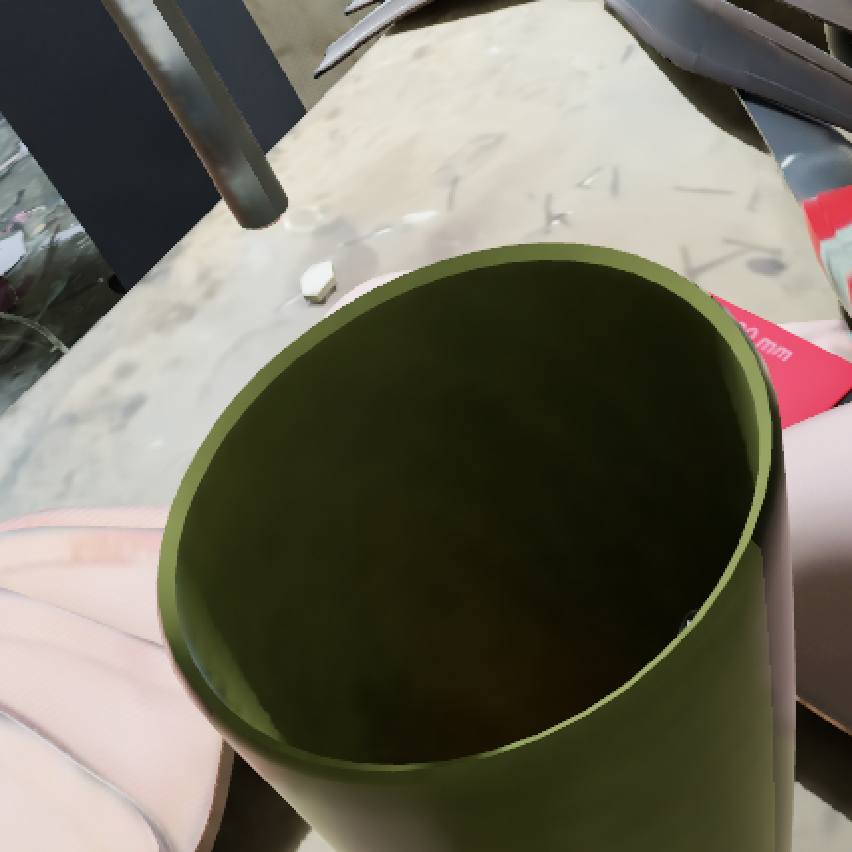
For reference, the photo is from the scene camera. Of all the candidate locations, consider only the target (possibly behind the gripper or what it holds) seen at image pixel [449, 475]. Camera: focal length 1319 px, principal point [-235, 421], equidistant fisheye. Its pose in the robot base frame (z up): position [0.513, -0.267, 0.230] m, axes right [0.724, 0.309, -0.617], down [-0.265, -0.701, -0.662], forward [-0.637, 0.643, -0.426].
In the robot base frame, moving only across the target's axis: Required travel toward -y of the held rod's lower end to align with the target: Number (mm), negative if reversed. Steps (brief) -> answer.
Move to the right ≈ 4.4 mm, along [0.95, 0.31, 0.00]
Move away from the viewer ≈ -18.0 mm, along [-0.31, 0.95, 0.00]
y: 4.4 × 0.31 + -18.0 × 0.95 = -15.7 mm
Answer: 15.7

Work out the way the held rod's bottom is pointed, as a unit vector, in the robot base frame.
[-0.02, 0.00, -1.00]

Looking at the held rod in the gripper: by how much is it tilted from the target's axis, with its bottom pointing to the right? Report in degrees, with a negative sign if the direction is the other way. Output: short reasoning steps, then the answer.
Bottom at [266, 216]
20 mm back along its center line: [180, 68]
If it were straight, that would be at [177, 69]
The difference has a component of 3.2 px to the right
At about 9.79 px/mm, that's 3.2 / 9.79 = 0.3 mm
Its top leans asin(0.3 / 20) = 1° that way, so its bottom points to the left
Answer: -1

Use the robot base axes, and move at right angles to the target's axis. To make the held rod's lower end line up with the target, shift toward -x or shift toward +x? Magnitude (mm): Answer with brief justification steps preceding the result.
Move to the right ≈ 4.4 mm, along [0.95, 0.31, 0.00]
Move away from the viewer ≈ -18.0 mm, along [-0.31, 0.95, 0.00]
x: 4.4 × 0.95 + -18.0 × -0.31 = 9.8 mm
Answer: +x, 9.8 mm

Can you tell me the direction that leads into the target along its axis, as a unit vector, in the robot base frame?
[0.00, 0.00, -1.00]

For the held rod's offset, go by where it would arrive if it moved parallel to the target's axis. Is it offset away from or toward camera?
Away

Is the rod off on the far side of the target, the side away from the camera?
Yes

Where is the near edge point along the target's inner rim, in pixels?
[565, 720]

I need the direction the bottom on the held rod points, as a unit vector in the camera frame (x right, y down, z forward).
[0.60, 0.67, 0.44]

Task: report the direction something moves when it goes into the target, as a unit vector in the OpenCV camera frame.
[0.62, 0.66, 0.43]

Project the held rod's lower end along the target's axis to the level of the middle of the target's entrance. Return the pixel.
[367, 397]
